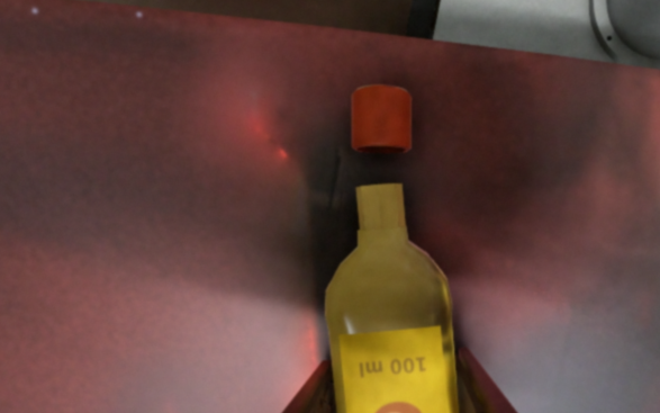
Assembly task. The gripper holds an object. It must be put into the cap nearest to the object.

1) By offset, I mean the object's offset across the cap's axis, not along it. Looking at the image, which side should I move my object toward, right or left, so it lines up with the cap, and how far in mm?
Right, 0.9 mm
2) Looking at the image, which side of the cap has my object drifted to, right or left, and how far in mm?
Left, 0.9 mm
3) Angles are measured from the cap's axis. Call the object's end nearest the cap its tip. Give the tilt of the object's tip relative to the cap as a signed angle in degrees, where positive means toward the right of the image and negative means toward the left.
-5°
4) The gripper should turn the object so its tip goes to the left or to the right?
So the tip goes to the right.
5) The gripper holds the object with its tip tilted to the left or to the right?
The tip is tilted to the left.
